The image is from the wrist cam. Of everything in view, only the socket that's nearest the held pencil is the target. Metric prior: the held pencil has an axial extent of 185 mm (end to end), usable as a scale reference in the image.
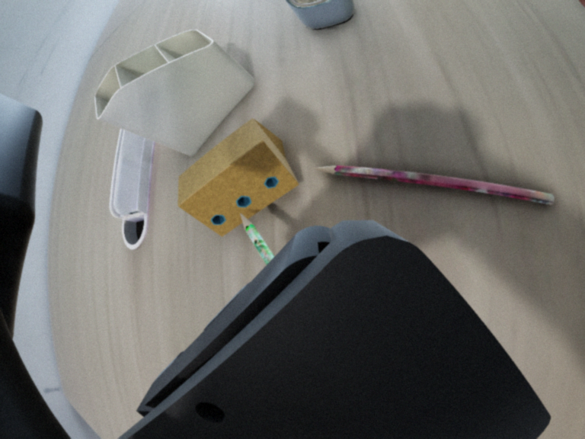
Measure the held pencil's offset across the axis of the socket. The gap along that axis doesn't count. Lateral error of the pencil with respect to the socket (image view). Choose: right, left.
Left
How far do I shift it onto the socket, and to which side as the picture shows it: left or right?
4.2 mm to the right
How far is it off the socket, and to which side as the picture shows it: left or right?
4.2 mm to the left
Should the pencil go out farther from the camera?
No
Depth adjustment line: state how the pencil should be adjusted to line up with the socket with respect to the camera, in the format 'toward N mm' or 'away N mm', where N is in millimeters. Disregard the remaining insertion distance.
toward 4.4 mm
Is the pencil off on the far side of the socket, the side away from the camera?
Yes
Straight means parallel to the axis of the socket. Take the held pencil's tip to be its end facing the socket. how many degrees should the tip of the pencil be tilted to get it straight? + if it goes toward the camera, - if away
+6°
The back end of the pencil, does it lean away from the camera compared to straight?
No
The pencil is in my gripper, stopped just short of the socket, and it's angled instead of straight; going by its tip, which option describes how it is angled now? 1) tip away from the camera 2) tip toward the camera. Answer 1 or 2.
1
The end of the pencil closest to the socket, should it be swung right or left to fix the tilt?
It should be swung right.
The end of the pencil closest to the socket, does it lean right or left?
It leans left.
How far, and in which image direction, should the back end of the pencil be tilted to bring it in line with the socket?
12° to the left
